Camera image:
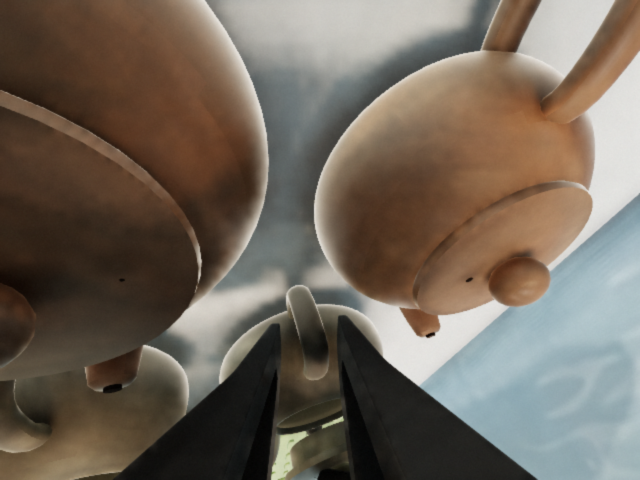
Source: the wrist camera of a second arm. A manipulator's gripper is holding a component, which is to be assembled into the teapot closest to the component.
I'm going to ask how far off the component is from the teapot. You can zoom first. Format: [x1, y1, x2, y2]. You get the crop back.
[260, 330, 410, 480]
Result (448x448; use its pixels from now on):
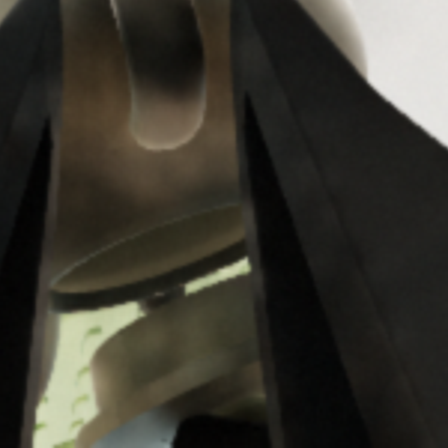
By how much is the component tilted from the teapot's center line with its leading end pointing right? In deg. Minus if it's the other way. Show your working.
Leading end at (206, 316)
10 mm back along its center line: (230, 394)
If it were straight, that would be at (229, 395)
The difference has a component of 1.0 px right
At about 7.25 px/mm, that's 1.0 / 7.25 = 0.1 mm
Its rear end leans asin(0.1 / 10) = 1° that way, so its leading end points left
=> -1
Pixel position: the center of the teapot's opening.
(173, 256)
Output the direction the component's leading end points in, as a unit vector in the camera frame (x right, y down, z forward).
[-0.32, -0.68, 0.66]
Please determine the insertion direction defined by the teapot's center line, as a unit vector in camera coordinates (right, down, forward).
[-0.30, -0.70, 0.65]
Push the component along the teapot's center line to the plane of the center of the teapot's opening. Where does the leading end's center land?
(187, 248)
